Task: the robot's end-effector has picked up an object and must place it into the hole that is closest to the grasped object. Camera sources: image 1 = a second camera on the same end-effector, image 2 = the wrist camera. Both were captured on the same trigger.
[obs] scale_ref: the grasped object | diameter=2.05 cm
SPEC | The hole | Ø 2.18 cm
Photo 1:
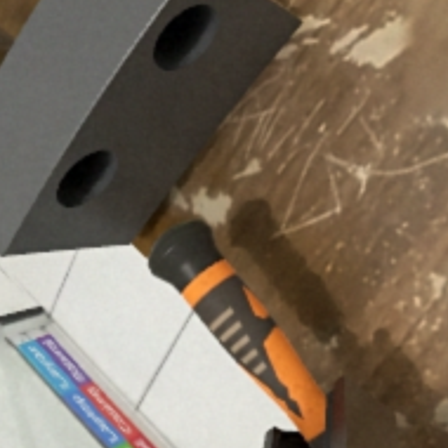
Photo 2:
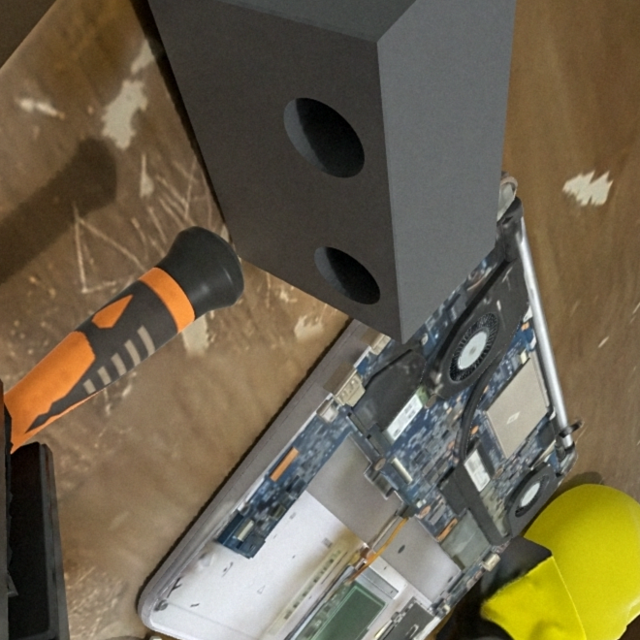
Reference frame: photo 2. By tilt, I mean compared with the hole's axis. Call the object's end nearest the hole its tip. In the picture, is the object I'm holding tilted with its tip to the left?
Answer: No
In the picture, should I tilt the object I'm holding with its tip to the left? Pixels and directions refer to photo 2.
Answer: Yes
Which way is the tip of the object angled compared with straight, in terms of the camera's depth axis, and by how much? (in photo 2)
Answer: Away from the camera, 2°
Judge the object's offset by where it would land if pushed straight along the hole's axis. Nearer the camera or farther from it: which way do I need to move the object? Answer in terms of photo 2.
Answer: Nearer the camera.
